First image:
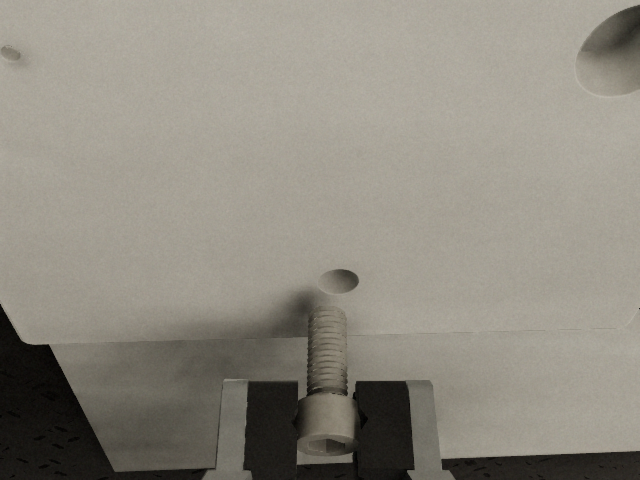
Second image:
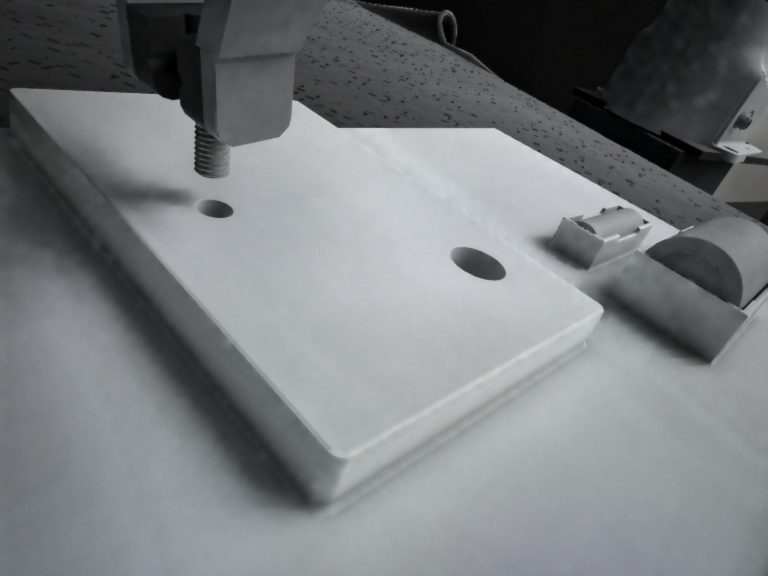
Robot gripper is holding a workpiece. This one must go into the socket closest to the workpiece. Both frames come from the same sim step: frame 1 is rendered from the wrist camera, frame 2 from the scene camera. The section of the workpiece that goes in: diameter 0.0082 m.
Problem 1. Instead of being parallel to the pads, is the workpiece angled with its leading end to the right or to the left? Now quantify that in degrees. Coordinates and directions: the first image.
Right, 0.8°

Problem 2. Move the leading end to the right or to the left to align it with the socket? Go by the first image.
Right

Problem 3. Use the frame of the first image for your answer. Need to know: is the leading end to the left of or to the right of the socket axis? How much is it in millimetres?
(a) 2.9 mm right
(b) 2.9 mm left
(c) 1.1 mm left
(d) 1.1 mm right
b

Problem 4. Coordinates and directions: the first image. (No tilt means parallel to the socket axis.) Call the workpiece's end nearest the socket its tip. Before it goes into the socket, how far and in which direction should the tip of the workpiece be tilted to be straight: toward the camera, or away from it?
4.7° away from the camera

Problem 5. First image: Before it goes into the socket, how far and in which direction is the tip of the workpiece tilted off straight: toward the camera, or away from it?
4.7° toward the camera

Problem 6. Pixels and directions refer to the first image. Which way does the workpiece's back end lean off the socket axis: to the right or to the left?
Left

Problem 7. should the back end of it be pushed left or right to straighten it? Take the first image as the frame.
right
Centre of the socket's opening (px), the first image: [338, 282]
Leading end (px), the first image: [327, 315]
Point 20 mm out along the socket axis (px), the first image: [345, 361]
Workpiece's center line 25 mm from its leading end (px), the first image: [327, 429]
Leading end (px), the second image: [211, 171]
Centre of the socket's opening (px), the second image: [214, 208]
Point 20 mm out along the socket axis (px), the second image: [226, 131]
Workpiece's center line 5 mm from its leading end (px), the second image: [212, 152]
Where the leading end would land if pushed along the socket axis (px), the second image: [207, 202]
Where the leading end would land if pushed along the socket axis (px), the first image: [325, 283]
